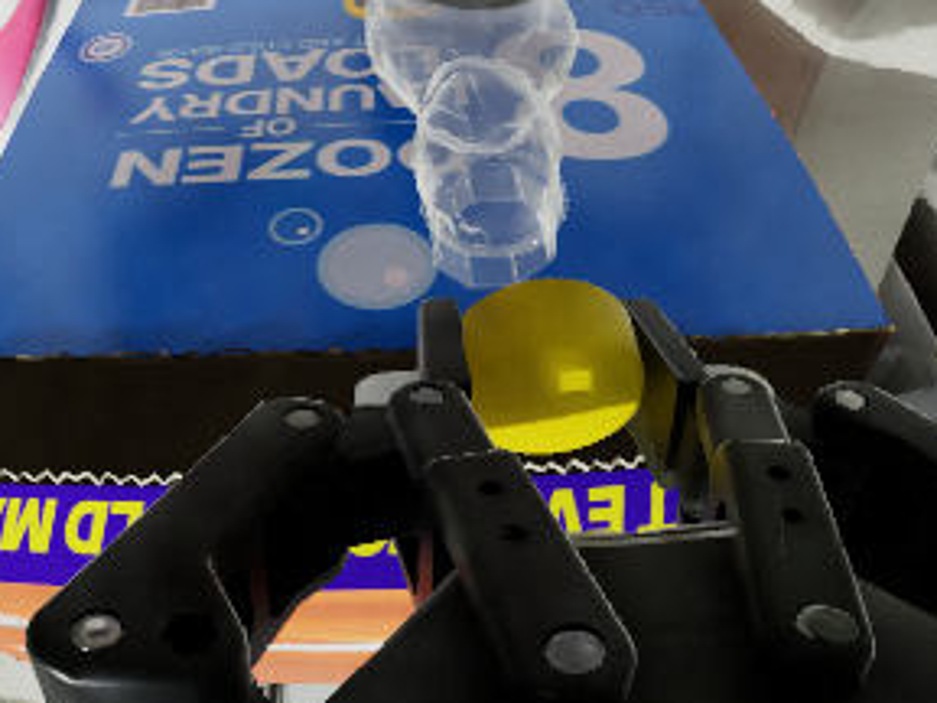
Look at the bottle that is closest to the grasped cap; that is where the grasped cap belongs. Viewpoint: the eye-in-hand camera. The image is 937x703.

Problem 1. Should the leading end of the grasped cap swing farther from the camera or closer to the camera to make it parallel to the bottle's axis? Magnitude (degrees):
closer, 0.8°

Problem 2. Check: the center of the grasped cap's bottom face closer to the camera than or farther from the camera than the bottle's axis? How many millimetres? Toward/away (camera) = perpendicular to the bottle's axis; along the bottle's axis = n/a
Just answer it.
closer, 8.5 mm

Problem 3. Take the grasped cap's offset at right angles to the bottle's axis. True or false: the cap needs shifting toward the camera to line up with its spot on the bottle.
False
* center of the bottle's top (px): (495, 245)
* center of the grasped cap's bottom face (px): (542, 341)
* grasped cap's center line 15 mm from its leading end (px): (553, 403)
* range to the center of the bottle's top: 19.9 cm
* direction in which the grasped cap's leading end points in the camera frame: [0.01, -0.68, 0.73]
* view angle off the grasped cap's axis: 49.7°
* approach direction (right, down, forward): [0.02, -0.70, 0.72]
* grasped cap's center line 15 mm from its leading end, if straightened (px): (551, 404)
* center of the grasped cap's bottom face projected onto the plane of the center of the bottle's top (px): (520, 213)
